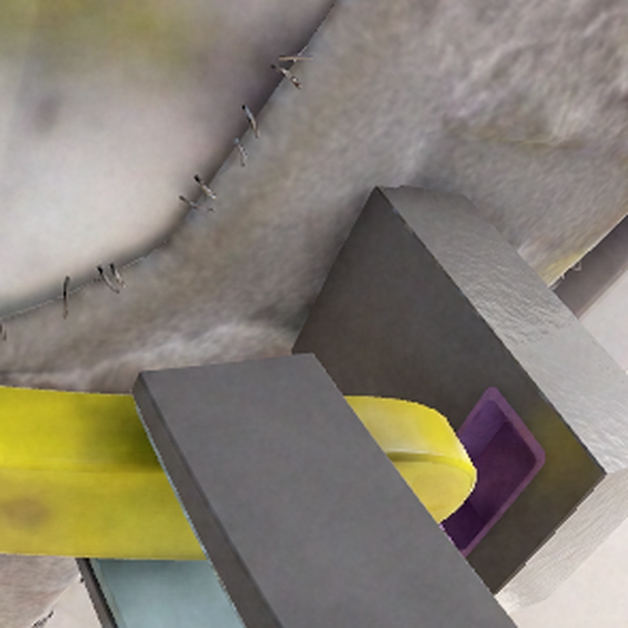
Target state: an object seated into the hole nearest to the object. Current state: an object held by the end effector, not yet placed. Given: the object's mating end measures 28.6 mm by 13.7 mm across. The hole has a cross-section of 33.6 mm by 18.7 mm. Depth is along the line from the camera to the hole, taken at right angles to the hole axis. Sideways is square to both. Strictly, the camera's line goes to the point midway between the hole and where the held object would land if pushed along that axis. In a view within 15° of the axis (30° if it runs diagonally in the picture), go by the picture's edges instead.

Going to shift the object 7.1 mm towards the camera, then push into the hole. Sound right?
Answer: No. That move goes the wrong way. Tilt the object's back end 6° down in the image, pivoting on its leading end. Shift the object 7.1 mm away from the camera. Then guide it straight in.

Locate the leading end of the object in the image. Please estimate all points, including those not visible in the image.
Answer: (451, 476)

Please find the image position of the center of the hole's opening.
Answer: (475, 477)

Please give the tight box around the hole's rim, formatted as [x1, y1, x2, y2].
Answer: [420, 394, 539, 554]

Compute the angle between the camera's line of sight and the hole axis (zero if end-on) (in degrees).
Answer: 47°

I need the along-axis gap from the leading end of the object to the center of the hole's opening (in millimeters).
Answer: 13.1 mm

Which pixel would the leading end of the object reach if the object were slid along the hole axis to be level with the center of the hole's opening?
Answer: (497, 467)

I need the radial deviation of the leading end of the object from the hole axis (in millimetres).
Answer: 7.2 mm
